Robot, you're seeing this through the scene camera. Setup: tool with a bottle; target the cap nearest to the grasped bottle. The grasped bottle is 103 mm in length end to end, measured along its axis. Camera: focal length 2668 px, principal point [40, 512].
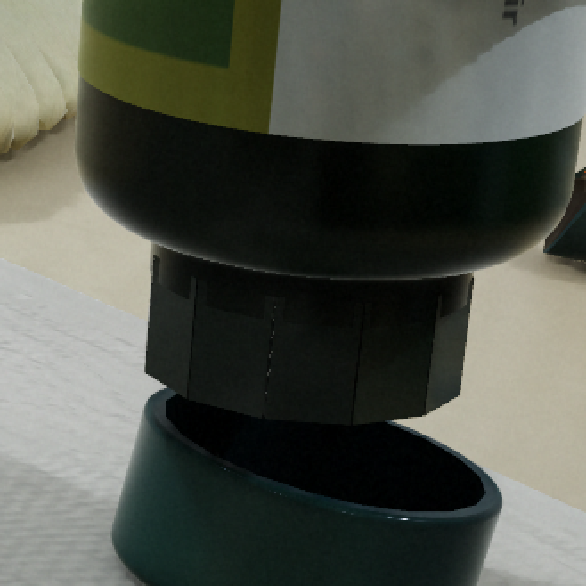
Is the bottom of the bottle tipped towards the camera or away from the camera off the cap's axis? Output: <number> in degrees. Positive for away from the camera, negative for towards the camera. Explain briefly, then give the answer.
If it were straight, the bottle would be seen about 75° from end-on
It's seen about 72° from end-on
Its tail end leans 75 - 72 = 3° towards the camera, so its bottom points away from the camera
Answer: 3
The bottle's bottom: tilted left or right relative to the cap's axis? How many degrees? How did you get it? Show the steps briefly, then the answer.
Bottom at [300, 370]
30 mm back along its center line: [329, 84]
If it were straight, that would be at [379, 90]
The difference has a component of 49.9 px left
At about 10.05 px/mm, that's 49.9 / 10.05 = 5.0 mm
Its tail end leans asin(5.0 / 30) = 10° that way, so its bottom points right
Answer: right, 10°
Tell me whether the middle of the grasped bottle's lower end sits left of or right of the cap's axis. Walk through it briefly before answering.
Bottom at [300, 370], cap at [324, 448]
Gap along the axis ≈ 7.6 mm
Pushed straight in, it lands at [281, 438]
Its miss has a component of 44.4 px left
Scale that way ≈ 9.6 px/mm
Offset = 44.4 / 9.6 = 4.6 mm
Answer: left
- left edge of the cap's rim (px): [164, 403]
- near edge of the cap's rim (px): [312, 496]
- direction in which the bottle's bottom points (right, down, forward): [-0.06, 0.93, 0.36]
